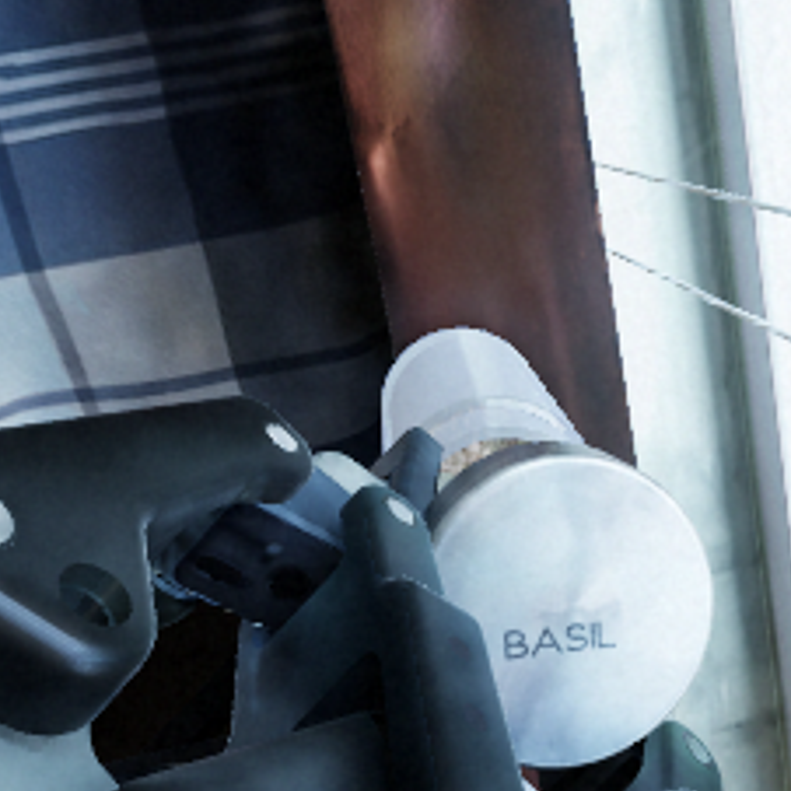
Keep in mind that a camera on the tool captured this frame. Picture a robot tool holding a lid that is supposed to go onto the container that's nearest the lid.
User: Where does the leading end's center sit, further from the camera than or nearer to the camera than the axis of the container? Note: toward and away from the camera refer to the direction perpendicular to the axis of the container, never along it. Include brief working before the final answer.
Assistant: Leading end at (542, 584), container at (502, 525)
Gap along the axis ≈ 31.9 mm
Pushed straight on, it lands at (512, 504)
Its miss has a component of 15.9 px nearer to the camera
Scale that way ≈ 5.02 px/mm
Offset = 15.9 / 5.02 = 3.2 mm
Answer: Nearer
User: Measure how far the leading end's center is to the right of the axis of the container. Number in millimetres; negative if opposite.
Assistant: 3.1
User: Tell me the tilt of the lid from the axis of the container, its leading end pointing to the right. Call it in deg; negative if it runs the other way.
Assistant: -7
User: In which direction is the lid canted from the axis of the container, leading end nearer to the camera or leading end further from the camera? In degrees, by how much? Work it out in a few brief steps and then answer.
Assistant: If it were straight, the lid would be seen about 29° from end-on
It's seen about 22° from end-on
Its tail end leans 29 - 22 = 7° nearer to the camera, so its leading end points further from the camera
Answer: 7° further
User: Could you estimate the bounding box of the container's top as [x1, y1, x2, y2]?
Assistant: [400, 427, 600, 620]
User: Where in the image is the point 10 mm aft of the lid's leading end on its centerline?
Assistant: (560, 605)
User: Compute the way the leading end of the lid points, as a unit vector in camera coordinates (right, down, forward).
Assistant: [-0.21, -0.02, 0.98]
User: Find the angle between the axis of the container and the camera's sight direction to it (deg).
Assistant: 24
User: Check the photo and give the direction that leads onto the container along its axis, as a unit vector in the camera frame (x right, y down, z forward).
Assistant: [-0.14, -0.19, 0.97]
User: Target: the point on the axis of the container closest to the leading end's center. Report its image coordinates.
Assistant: (530, 610)
